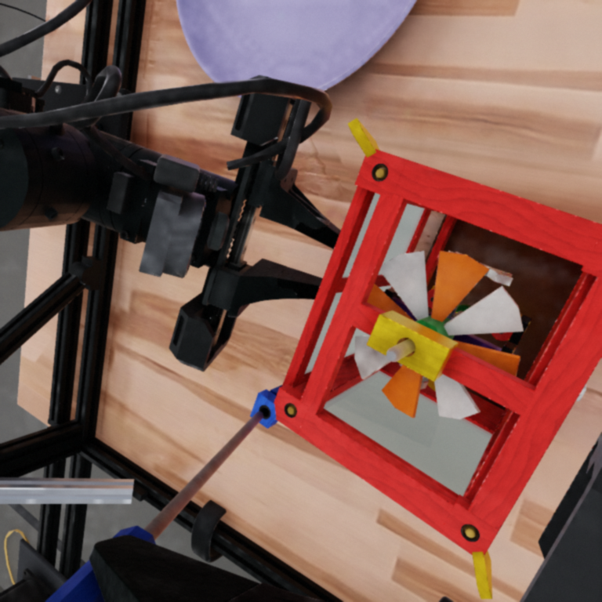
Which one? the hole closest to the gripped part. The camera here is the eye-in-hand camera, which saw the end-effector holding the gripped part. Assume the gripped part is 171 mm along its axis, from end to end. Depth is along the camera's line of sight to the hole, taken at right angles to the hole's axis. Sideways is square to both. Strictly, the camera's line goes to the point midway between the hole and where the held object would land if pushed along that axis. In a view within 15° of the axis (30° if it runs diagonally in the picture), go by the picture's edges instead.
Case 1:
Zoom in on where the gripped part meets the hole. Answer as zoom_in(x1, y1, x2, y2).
zoom_in(190, 380, 290, 480)
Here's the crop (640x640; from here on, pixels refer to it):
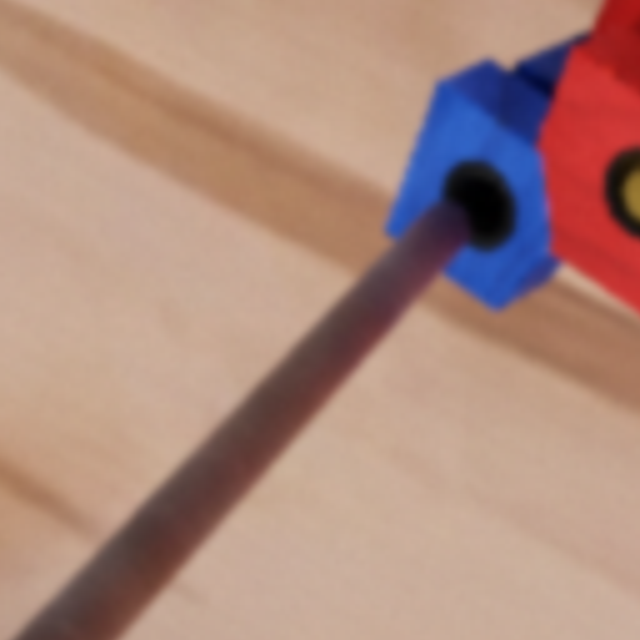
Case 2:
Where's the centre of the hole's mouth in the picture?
(478, 205)
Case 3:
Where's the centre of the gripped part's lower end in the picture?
(455, 216)
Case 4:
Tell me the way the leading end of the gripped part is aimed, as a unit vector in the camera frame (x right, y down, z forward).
[0.17, -0.03, 0.99]
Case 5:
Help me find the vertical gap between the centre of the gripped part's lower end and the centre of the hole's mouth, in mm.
3.6
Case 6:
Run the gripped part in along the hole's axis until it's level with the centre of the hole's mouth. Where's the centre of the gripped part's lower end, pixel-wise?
(480, 203)
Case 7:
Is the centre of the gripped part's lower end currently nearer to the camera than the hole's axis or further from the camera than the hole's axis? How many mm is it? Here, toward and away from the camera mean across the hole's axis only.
0.2 mm nearer
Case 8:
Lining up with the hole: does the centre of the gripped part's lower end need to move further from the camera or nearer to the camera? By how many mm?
0.2 mm further
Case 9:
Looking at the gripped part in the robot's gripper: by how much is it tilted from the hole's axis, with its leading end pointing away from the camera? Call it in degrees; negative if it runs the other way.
20
